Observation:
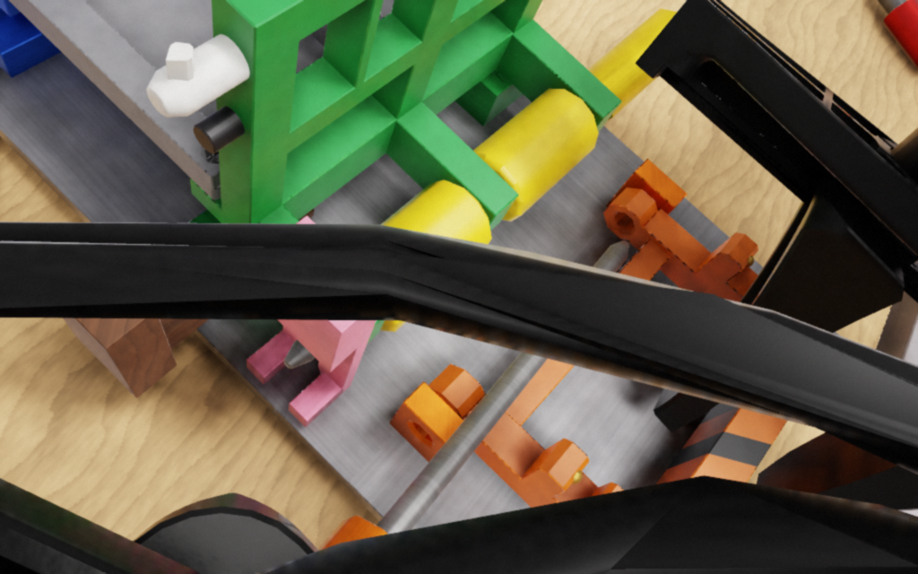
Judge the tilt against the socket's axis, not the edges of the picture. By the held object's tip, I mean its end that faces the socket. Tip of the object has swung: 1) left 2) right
1

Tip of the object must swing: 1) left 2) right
2

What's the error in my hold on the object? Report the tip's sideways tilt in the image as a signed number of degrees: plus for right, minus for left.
-2°

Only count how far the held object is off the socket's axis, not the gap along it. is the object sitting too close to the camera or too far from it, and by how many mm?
too close to the camera, 3 mm

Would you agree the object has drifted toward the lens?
Yes

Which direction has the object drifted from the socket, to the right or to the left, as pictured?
It has drifted to the right.

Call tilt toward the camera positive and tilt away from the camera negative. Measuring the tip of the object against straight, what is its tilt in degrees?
-12°
